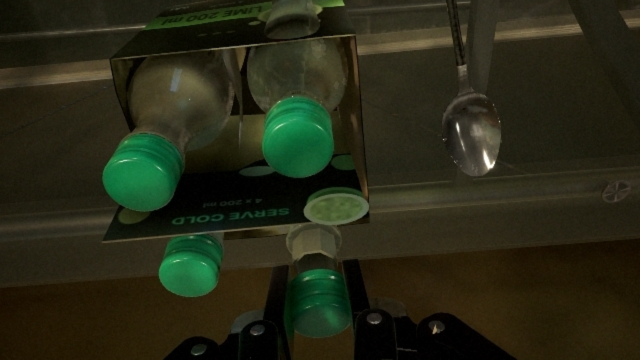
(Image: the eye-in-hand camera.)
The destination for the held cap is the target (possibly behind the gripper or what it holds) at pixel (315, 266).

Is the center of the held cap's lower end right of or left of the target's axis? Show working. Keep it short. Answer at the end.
Leading end at (318, 286), target at (315, 266)
Gap along the axis ≈ 8.2 mm
Pushed straight on, it lands at (317, 272)
Its miss has a component of 2.1 px right
Scale that way ≈ 2.29 px/mm
Offset = 2.1 / 2.29 = 0.9 mm
=> Right
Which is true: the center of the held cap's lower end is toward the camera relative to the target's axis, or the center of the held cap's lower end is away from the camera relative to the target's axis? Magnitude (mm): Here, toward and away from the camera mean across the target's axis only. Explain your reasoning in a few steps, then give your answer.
Leading end at (318, 286), target at (315, 266)
Gap along the axis ≈ 8.2 mm
Pushed straight on, it lands at (317, 272)
Its miss has a component of 5.5 px away from the camera
Scale that way ≈ 1.59 px/mm
Offset = 5.5 / 1.59 = 3.5 mm
=> 3.5 mm away
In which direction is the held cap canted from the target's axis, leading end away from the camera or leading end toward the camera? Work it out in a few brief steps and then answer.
Leading end at (318, 286)
10 mm back along its center line: (319, 307)
If it were straight, that would be at (319, 305)
The difference has a component of 1.5 px away from the camera
At about 1.58 px/mm, that's 1.5 / 1.58 = 0.9 mm
Its tail end leans asin(0.9 / 10) = 5° that way, so its leading end points toward the camera
=> Toward
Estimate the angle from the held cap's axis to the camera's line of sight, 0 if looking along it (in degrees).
55
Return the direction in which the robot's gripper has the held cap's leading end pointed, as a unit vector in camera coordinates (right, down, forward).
[-0.06, -0.65, 0.75]
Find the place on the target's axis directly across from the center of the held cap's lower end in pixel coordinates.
(315, 281)
